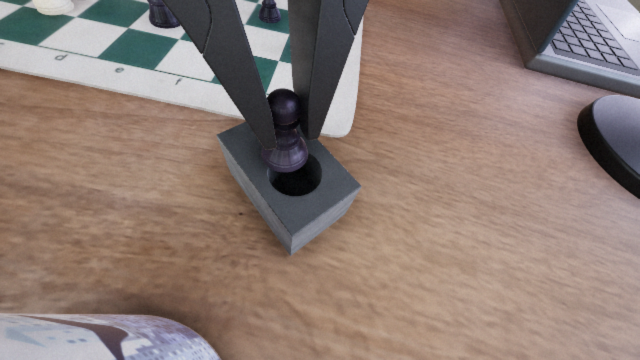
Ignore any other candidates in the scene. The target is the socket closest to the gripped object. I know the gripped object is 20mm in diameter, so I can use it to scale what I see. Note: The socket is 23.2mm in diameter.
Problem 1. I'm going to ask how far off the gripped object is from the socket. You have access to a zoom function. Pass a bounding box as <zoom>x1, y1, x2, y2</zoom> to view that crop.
<zoom>190, 60, 380, 250</zoom>
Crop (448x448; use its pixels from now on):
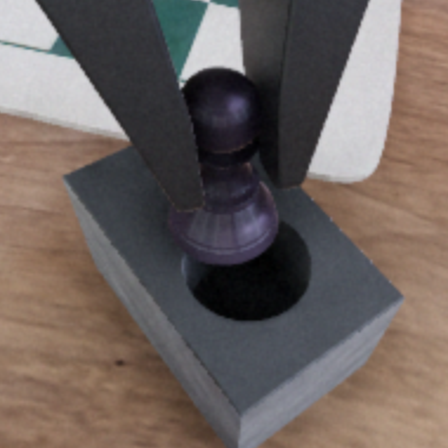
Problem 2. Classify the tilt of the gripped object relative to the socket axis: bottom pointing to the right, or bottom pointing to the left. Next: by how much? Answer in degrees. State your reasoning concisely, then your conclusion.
Bottom at (224, 221)
30 mm back along its center line: (219, 85)
If it were straight, that would be at (224, 93)
The difference has a component of 5.5 px to the left
At about 7.32 px/mm, that's 5.5 / 7.32 = 0.8 mm
Its upper end leans asin(0.8 / 30) = 2° that way, so its bottom points to the right
Answer: right, 2°
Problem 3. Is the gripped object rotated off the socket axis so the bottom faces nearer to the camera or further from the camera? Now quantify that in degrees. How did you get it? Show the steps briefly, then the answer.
If it were straight, the gripped object would be seen about 36° from end-on
It's seen about 39° from end-on
Its upper end leans 39 - 36 = 3° further from the camera, so its bottom points nearer to the camera
Answer: nearer, 3°
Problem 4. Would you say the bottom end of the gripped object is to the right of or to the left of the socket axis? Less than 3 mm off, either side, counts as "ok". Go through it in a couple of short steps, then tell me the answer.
Bottom at (224, 221), socket at (248, 263)
Gap along the axis ≈ 0.8 mm
Pushed straight in, it lands at (224, 223)
Its miss has a component of 25.3 px to the left
Scale that way ≈ 5.51 px/mm
Offset = 25.3 / 5.51 = 4.6 mm
Answer: left
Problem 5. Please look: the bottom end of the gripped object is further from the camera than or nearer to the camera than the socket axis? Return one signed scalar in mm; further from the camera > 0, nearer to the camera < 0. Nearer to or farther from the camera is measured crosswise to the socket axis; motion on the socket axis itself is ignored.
8.4
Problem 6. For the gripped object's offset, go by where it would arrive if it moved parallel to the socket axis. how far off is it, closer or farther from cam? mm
farther, 8.4 mm
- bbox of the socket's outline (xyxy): [182, 211, 311, 320]
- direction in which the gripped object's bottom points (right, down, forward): [-0.10, 0.53, 0.84]
